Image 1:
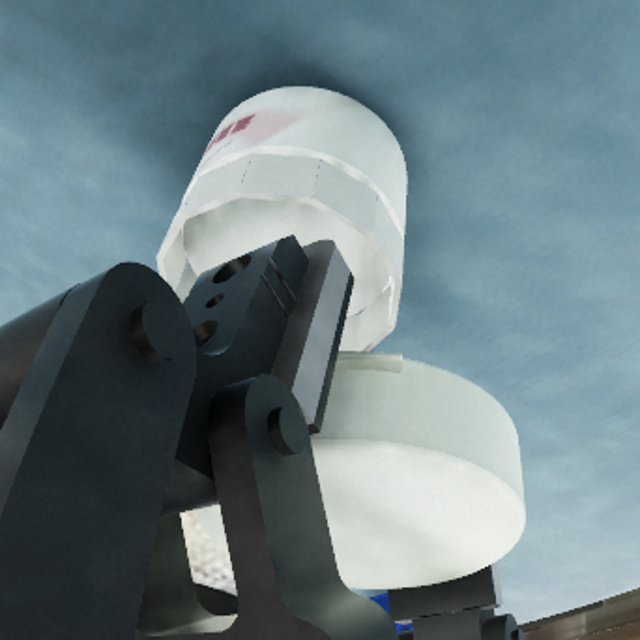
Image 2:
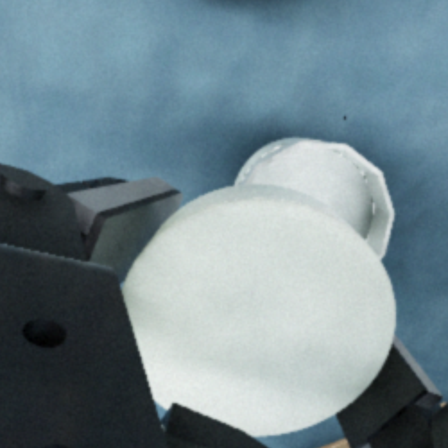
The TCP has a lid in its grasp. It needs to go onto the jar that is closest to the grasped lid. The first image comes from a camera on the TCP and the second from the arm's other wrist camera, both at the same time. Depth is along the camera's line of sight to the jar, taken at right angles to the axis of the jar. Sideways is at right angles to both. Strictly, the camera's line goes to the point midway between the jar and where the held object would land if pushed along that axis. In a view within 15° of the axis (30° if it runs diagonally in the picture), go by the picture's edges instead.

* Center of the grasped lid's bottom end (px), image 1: (362, 451)
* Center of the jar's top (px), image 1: (276, 293)
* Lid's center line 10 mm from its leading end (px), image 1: (359, 501)
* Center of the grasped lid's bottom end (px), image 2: (254, 302)
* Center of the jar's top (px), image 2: (311, 231)
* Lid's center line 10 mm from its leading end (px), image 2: (256, 325)
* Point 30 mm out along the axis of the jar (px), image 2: (335, 265)
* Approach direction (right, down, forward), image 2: [-0.03, -0.46, 0.89]
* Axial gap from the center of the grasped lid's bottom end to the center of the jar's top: 3.39 cm
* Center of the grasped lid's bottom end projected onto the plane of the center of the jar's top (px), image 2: (250, 255)
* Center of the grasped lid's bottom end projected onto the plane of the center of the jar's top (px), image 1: (374, 310)
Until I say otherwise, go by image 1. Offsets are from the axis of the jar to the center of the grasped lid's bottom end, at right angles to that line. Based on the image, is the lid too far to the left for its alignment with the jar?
No
